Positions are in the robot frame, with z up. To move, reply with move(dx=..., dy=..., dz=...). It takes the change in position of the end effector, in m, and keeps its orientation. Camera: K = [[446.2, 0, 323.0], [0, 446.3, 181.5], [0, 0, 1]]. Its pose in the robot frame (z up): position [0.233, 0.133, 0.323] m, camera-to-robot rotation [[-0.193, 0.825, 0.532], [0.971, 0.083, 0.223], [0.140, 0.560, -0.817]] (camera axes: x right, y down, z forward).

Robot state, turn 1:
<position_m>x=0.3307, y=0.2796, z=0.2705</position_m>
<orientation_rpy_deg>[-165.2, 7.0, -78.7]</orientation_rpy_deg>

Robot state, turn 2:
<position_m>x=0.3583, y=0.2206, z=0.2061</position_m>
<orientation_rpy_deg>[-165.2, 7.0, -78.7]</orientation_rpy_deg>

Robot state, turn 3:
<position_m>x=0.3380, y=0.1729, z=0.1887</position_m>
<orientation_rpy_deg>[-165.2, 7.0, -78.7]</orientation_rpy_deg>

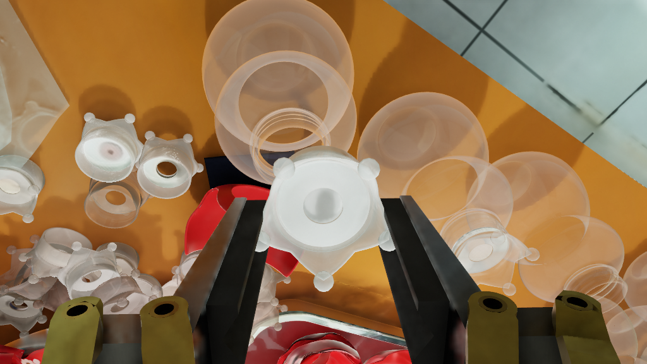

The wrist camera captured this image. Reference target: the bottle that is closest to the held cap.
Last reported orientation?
[-165.2, 7.0, -78.7]

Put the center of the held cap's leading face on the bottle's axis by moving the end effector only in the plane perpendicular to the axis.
move(dx=0.0068, dy=-0.0074, dz=0.0000)

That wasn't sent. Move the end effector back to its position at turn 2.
move(dx=0.0203, dy=0.0477, dz=0.0174)

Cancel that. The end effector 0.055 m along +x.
move(dx=0.0550, dy=0.0000, dz=0.0000)
